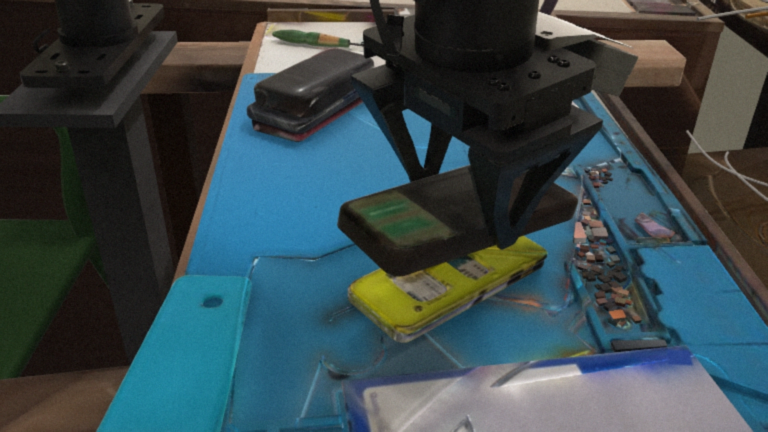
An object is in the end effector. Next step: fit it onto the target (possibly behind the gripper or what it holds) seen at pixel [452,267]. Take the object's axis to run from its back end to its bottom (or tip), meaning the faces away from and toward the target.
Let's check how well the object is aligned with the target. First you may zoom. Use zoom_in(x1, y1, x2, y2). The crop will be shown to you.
zoom_in(260, 62, 630, 432)
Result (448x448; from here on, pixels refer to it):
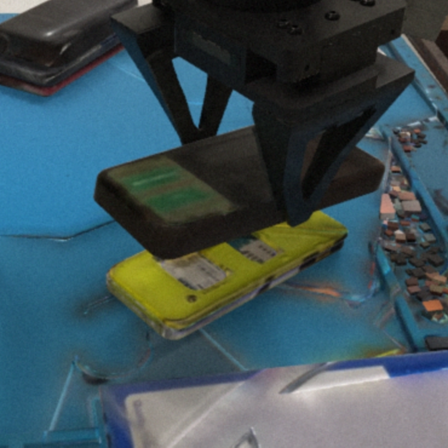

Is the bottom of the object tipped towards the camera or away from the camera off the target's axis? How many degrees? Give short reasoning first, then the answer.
Bottom at (236, 189)
10 mm back along its center line: (240, 171)
If it were straight, that would be at (238, 171)
The difference has a component of 0.6 px away from the camera
At about 1.14 px/mm, that's 0.6 / 1.14 = 0.5 mm
Its back end leans asin(0.5 / 10) = 3° that way, so its bottom points towards the camera
Answer: towards, 3°

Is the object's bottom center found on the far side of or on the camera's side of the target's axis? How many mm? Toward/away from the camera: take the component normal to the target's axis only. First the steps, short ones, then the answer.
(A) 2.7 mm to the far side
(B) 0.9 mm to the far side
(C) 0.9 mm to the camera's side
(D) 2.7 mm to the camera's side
Bottom at (236, 189), target at (232, 248)
Gap along the axis ≈ 37.1 mm
Pushed straight on, it lands at (232, 251)
Its miss has a component of 3.3 px towards the camera
Scale that way ≈ 1.22 px/mm
Offset = 3.3 / 1.22 = 2.7 mm
Answer: D

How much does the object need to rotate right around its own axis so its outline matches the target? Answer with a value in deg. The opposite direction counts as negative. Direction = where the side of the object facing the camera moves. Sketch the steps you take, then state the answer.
Across its bottom, its midline runs from (194, 157) to (283, 224)
Matched to the target, that would run from (191, 158) to (287, 223)
So it's rolled about 4° left
Answer: +4

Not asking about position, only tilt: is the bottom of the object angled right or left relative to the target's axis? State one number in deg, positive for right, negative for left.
-5
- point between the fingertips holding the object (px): (245, 182)
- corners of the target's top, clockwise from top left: (104, 268), (277, 184), (353, 229), (176, 329)
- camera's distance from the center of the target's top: 43.1 cm
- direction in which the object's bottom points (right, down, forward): [-0.10, 0.85, 0.52]
